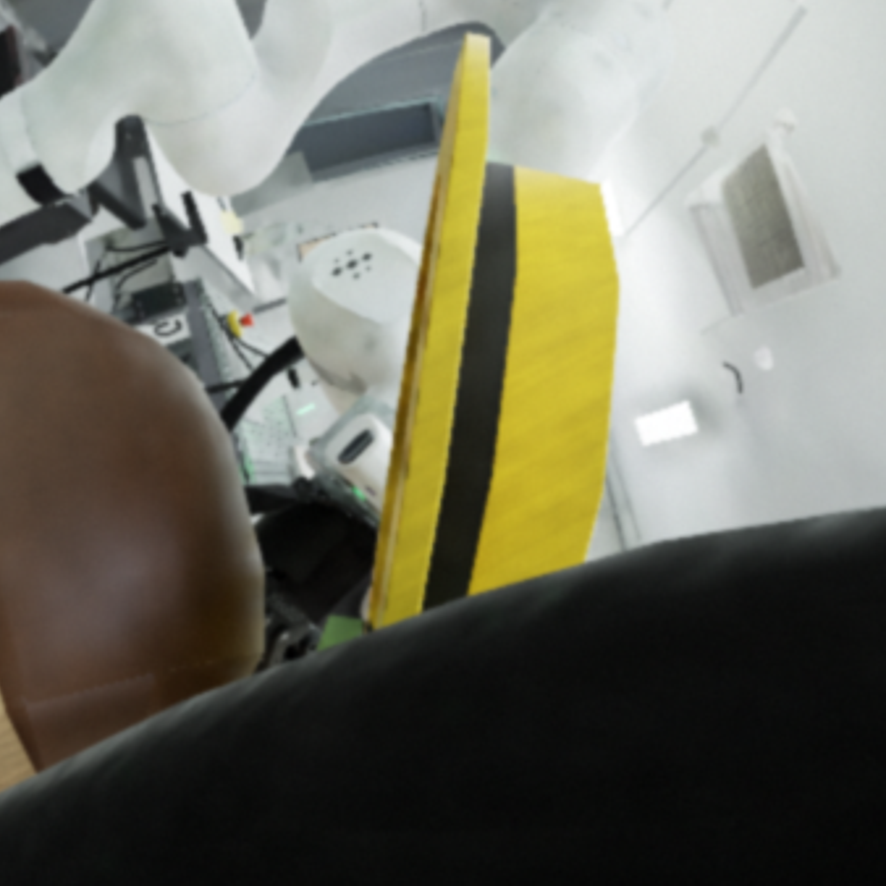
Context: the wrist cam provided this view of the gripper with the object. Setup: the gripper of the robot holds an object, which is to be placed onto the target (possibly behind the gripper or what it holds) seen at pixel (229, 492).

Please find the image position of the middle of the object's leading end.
(396, 442)

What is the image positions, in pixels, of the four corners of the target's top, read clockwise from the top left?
(184, 388), (229, 424), (270, 583), (229, 576)

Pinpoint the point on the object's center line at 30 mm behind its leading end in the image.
(512, 460)

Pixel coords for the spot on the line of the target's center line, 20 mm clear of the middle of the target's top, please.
(301, 468)

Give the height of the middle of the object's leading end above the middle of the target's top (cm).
4.5 cm

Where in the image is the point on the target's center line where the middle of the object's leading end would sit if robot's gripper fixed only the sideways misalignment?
(395, 440)

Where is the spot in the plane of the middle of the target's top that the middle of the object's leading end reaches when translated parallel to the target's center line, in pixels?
(230, 494)

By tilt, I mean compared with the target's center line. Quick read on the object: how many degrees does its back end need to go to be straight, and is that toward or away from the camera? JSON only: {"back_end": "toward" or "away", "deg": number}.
{"back_end": "toward", "deg": 3}

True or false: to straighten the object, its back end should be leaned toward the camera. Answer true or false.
true

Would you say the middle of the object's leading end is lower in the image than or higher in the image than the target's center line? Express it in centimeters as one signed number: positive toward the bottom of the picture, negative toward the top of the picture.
0.1

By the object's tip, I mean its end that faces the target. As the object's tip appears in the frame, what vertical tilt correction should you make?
Tip tilted down

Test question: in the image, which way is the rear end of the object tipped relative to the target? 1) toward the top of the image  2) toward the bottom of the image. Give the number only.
2
